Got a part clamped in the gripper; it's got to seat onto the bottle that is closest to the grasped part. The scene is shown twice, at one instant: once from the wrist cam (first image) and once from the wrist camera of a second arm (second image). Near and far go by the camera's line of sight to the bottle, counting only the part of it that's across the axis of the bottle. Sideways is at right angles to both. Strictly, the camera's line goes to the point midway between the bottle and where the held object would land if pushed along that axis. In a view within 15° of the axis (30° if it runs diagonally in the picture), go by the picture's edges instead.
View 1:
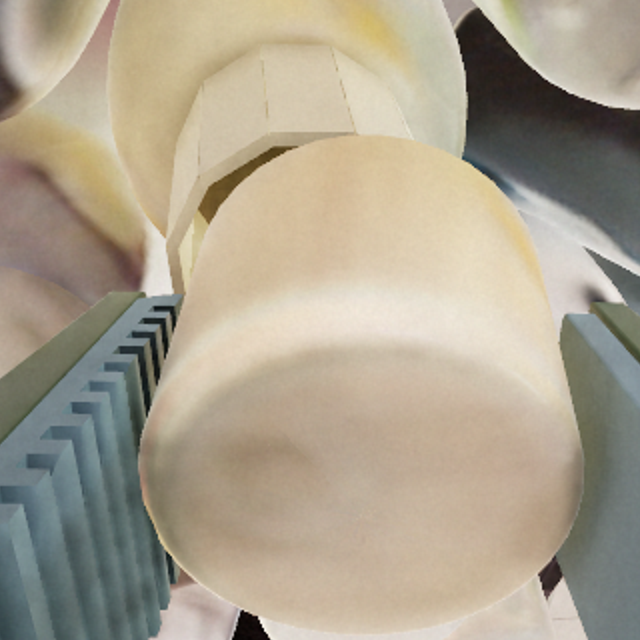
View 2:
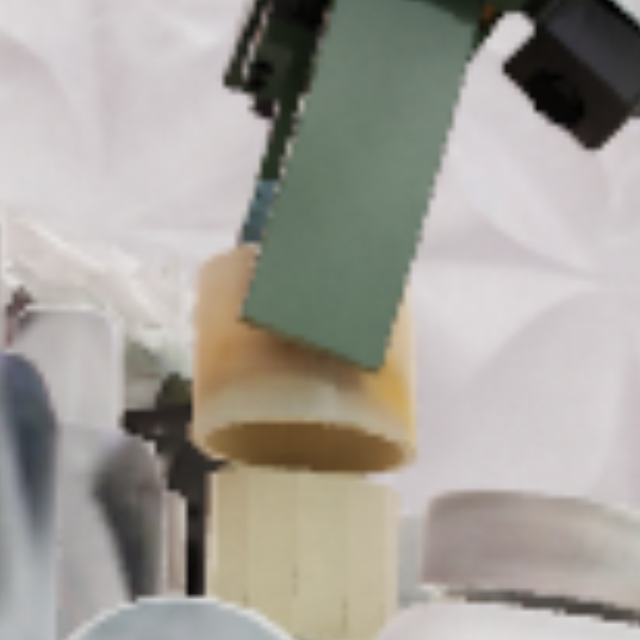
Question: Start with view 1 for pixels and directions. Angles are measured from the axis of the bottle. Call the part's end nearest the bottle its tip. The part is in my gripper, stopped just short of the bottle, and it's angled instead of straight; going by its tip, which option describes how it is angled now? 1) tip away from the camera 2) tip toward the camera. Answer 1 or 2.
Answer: 1

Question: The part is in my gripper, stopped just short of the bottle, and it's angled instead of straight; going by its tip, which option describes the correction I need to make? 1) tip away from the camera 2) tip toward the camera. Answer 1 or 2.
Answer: 2

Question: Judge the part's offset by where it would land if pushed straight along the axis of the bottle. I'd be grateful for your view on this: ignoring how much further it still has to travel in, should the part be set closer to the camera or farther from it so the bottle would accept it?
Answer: closer

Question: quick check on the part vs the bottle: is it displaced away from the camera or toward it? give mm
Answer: away from the camera, 2 mm

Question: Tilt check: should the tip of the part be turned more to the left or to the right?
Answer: left

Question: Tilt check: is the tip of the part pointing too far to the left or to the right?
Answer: right

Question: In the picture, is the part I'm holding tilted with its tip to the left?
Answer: No

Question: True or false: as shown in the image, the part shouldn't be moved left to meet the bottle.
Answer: False

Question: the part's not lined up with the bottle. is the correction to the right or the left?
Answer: to the left

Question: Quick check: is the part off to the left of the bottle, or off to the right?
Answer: It's off to the right.
